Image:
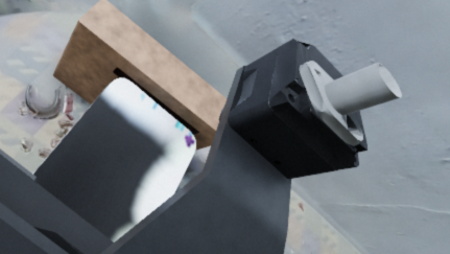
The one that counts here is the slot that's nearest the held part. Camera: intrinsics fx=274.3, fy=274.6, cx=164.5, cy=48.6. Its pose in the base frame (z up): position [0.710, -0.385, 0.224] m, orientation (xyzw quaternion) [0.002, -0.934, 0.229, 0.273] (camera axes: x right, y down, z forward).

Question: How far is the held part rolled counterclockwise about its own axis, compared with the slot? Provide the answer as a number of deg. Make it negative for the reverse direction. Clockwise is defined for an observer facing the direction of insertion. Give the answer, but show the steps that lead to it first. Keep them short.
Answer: Across its leading end, its midline runs from x=124, y=78 to x=192, y=135
Matched to the slot, that would run from x=124, y=78 to x=192, y=135
So it's rolled about 0°
So: 0
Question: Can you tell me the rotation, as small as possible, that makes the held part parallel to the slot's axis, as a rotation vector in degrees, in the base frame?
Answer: [6, -4, 2]
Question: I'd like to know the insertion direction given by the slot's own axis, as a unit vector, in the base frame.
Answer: [-0.61, -0.80, 0.00]
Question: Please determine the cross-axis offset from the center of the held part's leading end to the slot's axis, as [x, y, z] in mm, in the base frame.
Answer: [2.1, -1.6, -2.5]
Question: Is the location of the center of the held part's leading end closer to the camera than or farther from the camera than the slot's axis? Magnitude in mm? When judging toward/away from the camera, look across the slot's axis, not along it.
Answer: 1.6 mm closer
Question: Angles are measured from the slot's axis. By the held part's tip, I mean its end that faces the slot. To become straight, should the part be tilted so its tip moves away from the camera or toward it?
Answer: It should be tilted so its tip moves away from the camera.
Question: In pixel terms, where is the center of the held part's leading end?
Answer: x=159, y=107
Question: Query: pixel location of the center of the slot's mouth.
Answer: x=156, y=102
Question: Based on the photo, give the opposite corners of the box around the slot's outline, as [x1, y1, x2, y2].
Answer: [112, 66, 200, 135]
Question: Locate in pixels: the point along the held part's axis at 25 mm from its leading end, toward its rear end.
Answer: x=137, y=140
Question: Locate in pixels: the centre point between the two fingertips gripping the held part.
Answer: x=59, y=251
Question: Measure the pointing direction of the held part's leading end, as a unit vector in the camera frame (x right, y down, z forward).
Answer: [0.50, -0.66, 0.55]
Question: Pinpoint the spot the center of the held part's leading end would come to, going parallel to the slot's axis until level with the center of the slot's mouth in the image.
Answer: x=161, y=103
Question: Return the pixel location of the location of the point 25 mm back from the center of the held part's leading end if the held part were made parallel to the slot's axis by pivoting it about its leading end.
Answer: x=140, y=140
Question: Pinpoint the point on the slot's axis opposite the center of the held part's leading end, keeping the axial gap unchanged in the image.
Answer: x=154, y=106
